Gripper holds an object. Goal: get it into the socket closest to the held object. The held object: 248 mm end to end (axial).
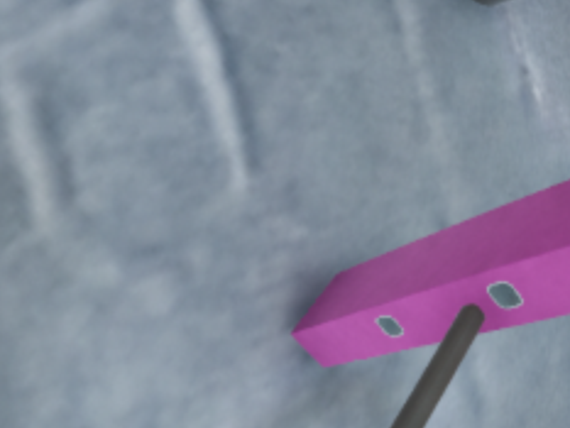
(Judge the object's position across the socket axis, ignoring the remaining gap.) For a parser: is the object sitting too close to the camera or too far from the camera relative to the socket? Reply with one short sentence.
It is too far from the camera.

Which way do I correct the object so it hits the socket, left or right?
right
